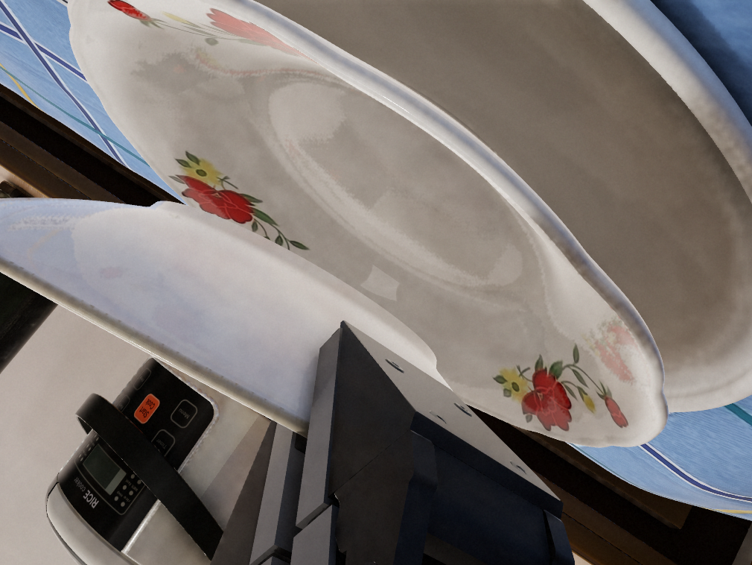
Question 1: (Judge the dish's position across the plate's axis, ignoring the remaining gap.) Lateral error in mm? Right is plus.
-6.8 mm
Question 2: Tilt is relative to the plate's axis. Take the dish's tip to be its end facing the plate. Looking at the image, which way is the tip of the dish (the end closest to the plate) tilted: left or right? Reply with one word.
left
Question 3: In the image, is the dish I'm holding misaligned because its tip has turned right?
No
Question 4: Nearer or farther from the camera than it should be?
farther
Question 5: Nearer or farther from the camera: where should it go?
nearer
